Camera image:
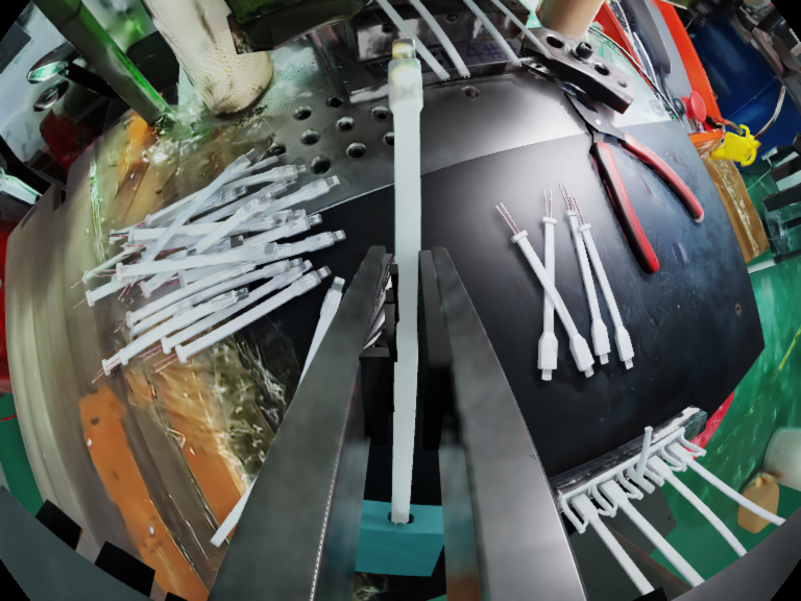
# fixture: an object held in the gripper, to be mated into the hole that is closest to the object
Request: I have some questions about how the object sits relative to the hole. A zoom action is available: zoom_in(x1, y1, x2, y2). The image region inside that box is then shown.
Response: zoom_in(350, 450, 460, 560)
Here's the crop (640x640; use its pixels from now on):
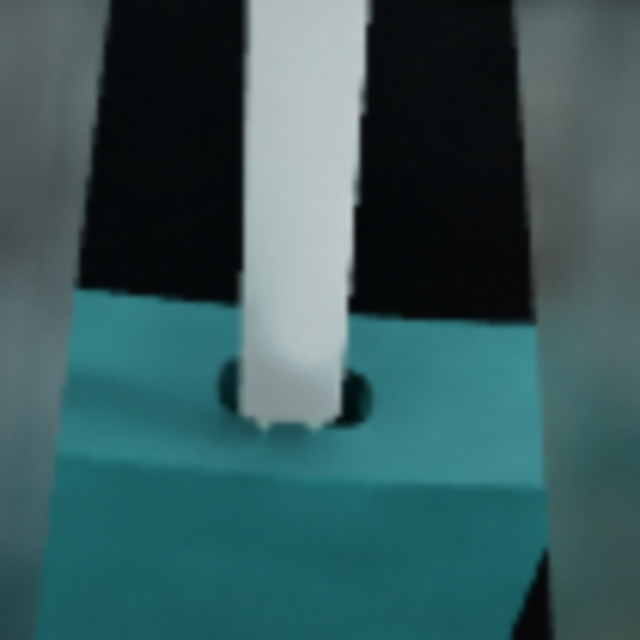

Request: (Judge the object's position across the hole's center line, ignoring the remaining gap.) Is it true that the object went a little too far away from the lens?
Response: No

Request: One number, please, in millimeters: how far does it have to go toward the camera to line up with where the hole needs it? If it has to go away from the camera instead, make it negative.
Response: -3.9 mm

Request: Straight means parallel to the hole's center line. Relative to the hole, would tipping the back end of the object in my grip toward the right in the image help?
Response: Yes

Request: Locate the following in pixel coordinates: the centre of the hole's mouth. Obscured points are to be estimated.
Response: (295, 391)

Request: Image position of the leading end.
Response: (289, 427)

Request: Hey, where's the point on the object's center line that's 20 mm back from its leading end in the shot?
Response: (289, 240)

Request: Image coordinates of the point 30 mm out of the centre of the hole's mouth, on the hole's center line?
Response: (355, 102)

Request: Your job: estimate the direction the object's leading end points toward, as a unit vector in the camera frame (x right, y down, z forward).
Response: [0.00, 0.97, 0.23]

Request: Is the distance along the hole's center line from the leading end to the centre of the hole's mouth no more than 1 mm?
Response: yes

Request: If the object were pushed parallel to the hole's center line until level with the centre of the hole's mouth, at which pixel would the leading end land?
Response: (287, 432)

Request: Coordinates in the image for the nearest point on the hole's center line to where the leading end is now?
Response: (296, 386)

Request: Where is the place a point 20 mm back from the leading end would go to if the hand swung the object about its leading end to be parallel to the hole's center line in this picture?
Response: (328, 244)

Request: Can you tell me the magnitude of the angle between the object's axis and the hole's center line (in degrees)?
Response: 7
